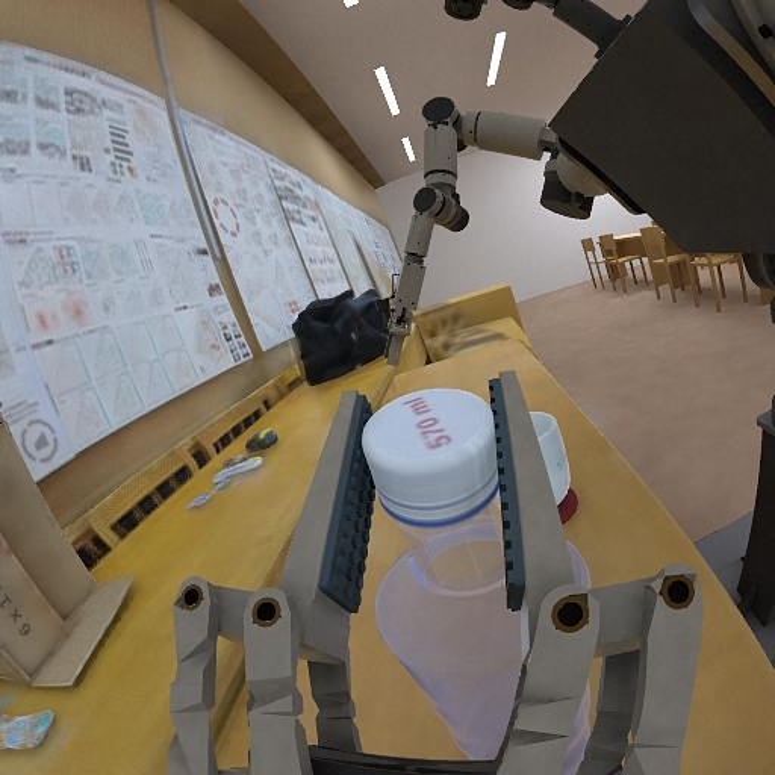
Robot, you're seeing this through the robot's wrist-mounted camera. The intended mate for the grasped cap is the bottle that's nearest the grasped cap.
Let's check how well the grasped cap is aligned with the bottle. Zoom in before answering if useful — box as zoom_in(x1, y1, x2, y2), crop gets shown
zoom_in(310, 390, 540, 620)
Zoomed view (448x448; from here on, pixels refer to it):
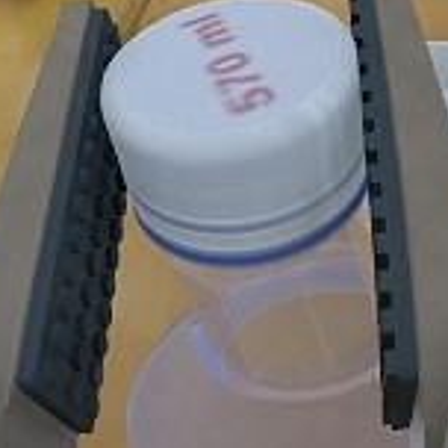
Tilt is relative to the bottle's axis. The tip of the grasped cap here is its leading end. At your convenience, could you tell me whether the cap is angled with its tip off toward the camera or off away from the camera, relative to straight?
Away
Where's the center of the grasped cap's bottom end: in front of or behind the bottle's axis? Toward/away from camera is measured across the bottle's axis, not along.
behind
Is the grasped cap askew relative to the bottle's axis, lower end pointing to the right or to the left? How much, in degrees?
left, 6 degrees
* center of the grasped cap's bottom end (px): x=250, y=178
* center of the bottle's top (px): x=264, y=225
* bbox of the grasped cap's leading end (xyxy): [133, 102, 371, 271]
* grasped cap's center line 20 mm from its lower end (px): x=226, y=64
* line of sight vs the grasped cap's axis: 47 degrees
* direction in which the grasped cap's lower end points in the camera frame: [0.23, 0.85, 0.47]
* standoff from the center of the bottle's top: 5.9 mm
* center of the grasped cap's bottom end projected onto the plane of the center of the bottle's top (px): x=262, y=211
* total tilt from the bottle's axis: 16 degrees
